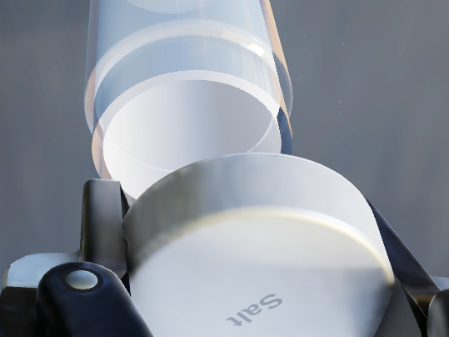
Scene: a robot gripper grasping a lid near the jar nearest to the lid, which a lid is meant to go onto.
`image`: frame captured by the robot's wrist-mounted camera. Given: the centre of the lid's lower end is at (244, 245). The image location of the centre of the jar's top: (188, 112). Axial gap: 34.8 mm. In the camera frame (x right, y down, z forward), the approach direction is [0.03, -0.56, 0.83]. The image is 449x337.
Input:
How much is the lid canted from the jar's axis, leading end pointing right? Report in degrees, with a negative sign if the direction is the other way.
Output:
0

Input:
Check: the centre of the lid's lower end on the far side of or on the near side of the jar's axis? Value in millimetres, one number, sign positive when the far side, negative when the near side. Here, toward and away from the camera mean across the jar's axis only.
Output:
1.8

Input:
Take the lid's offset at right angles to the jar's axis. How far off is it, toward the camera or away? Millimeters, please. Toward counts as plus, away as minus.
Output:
-1.8 mm

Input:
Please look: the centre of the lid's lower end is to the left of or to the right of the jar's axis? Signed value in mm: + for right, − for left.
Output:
7.4

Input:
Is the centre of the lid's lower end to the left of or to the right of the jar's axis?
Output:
right
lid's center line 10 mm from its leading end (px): (252, 293)
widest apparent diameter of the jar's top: 204 px
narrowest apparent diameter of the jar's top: 156 px
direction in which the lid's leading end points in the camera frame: [0.02, -0.57, 0.82]
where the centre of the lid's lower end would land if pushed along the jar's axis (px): (224, 115)
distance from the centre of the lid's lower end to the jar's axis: 7.7 mm
